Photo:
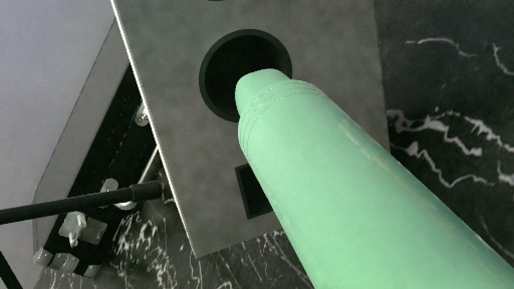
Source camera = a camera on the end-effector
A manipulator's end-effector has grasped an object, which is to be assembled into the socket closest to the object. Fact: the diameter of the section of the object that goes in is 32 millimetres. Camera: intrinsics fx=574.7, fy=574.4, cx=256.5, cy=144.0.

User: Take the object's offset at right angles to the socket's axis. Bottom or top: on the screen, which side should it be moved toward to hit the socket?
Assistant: bottom

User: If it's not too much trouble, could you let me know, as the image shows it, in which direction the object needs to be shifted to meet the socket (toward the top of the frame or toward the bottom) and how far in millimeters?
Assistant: Toward the bottom of the frame, 1.2 mm

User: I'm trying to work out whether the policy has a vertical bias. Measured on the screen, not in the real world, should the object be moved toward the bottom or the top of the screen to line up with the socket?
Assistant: Bottom

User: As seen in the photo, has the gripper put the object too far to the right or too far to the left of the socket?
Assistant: It has put it too far to the left.

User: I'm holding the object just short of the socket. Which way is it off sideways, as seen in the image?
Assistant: Left.

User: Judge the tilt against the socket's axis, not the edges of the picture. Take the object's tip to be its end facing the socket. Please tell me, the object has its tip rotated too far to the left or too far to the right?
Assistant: Too far to the right.

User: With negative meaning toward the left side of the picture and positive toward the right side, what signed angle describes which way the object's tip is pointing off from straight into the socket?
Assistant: +2°
